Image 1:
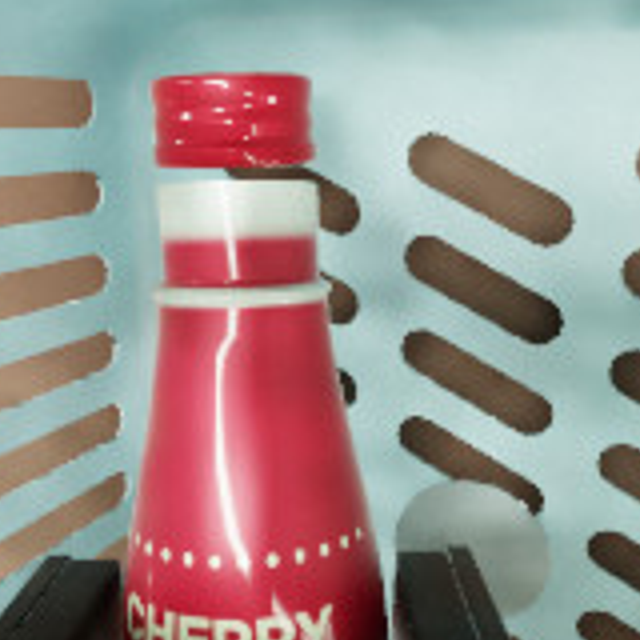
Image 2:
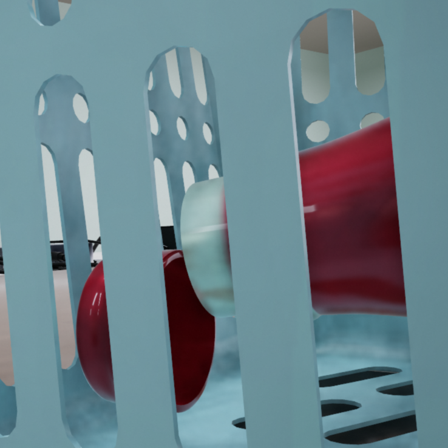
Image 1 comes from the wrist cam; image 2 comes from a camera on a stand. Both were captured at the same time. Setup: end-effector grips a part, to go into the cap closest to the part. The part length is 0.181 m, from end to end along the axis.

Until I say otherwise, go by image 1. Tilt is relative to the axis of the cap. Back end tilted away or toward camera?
toward
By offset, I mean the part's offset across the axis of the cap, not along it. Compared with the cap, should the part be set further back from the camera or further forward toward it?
Further back
